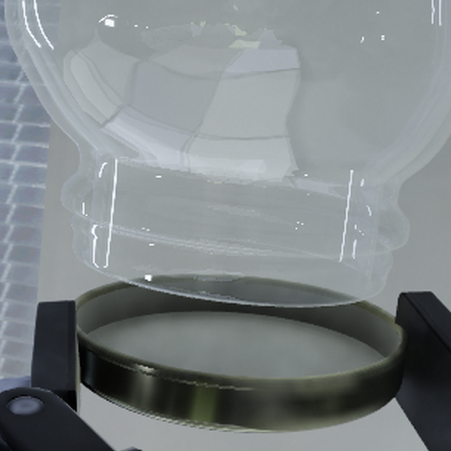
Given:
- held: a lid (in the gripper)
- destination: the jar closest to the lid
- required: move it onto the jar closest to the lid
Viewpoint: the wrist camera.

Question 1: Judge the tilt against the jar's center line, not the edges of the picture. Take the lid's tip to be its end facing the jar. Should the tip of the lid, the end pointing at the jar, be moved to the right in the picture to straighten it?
Yes
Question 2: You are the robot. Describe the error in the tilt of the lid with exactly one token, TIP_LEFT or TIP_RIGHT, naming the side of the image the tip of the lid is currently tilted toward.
TIP_LEFT
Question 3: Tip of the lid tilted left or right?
Left
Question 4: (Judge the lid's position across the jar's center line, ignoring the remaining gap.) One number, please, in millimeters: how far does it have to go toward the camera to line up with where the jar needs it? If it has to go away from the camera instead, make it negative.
+7.1 mm
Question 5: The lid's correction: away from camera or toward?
Toward the camera.
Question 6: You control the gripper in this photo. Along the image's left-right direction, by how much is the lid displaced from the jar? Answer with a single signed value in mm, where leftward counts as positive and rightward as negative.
-2.9 mm
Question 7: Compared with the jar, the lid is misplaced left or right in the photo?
Right
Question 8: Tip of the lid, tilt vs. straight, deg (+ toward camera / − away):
2°
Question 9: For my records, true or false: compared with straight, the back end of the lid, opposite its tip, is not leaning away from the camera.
False
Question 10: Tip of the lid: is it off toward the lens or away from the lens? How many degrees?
Toward the lens, 2°
